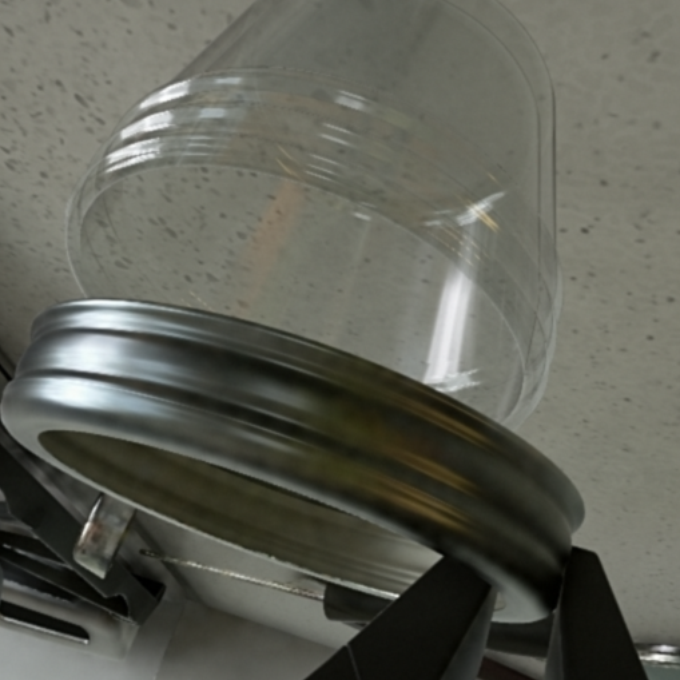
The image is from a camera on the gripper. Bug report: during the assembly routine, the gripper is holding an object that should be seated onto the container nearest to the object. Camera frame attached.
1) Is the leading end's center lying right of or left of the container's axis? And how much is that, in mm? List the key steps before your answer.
Leading end at [297, 436], container at [288, 338]
Gap along the axis ≈ 13.5 mm
Pushed straight on, it lands at [324, 367]
Its miss has a component of 44.0 px right
Scale that way ≈ 5.92 px/mm
Offset = 44.0 / 5.92 = 7.4 mm
Final answer: 7.4 mm right
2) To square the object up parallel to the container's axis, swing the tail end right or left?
Left
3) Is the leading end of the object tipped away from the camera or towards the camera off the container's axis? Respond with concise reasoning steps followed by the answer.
Leading end at [297, 436]
10 mm back along its center line: [276, 496]
If it were straight, that would be at [276, 493]
The difference has a component of 3.3 px away from the camera
At about 2.14 px/mm, that's 3.3 / 2.14 = 1.5 mm
Its tail end leans asin(1.5 / 10) = 9° that way, so its leading end points towards the camera
Final answer: Towards
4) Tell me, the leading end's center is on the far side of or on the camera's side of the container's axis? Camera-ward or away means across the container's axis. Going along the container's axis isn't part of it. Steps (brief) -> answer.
Leading end at [297, 436], container at [288, 338]
Gap along the axis ≈ 13.5 mm
Pushed straight on, it lands at [324, 367]
Its miss has a component of 12.9 px away from the camera
Scale that way ≈ 2.83 px/mm
Offset = 12.9 / 2.83 = 4.6 mm
Final answer: Far side
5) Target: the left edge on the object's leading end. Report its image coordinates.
[38, 340]
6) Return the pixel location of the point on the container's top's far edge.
[256, 429]
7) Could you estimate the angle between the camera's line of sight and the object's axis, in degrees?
76
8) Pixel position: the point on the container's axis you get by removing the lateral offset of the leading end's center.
[259, 408]
